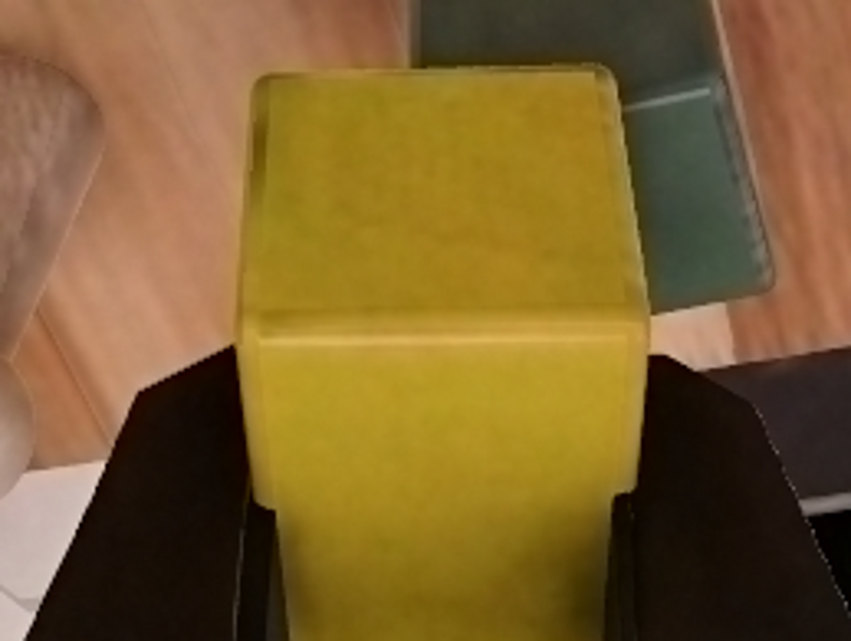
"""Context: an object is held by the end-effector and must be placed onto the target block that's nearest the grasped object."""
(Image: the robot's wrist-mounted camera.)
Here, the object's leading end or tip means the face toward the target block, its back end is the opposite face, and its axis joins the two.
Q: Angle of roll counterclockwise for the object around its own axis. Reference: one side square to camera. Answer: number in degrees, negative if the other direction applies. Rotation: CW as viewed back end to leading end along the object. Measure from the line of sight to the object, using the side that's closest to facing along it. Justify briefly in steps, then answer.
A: Across its leading end, its midline runs from (274, 321) to (597, 316)
Square to the camera, that would run from (274, 323) to (597, 314)
So it's rolled about 1° clockwise
Final answer: -1
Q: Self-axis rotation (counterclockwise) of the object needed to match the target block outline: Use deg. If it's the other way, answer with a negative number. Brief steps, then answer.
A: Across its leading end, its midline runs from (274, 321) to (597, 316)
Matched to the target block, that would run from (282, 349) to (593, 287)
So it's rolled about 15° clockwise
Final answer: +15
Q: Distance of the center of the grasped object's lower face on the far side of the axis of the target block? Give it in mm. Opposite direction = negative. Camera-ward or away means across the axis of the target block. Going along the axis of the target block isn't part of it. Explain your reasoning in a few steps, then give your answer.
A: Leading end at (435, 319), target block at (598, 225)
Gap along the axis ≈ 10.7 mm
Pushed straight on, it lands at (433, 235)
Its miss has a component of 0.8 px away from the camera
Scale that way ≈ 7.76 px/mm
Offset = 0.8 / 7.76 = 0.1 mm
Final answer: +0.1
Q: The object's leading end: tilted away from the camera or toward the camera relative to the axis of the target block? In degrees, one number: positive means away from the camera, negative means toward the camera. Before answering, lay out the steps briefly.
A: If it were straight, the object would be seen about 47° from end-on
It's seen about 47° from end-on
Its back end leans 47 - 47 = 0°
Final answer: 0
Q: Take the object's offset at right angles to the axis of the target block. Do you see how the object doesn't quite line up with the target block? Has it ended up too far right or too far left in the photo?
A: It's ended up too far left.
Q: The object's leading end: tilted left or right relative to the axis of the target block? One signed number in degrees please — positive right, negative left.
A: -1
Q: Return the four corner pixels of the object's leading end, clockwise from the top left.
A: (249, 63), (614, 53), (583, 524), (293, 527)
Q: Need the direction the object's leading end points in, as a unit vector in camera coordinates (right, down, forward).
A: [0.03, -0.66, 0.75]
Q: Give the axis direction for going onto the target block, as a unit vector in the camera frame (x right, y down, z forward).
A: [0.05, -0.65, 0.76]
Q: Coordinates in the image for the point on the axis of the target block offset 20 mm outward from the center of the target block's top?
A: (616, 390)
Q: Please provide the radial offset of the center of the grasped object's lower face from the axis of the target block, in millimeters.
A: 15.2 mm
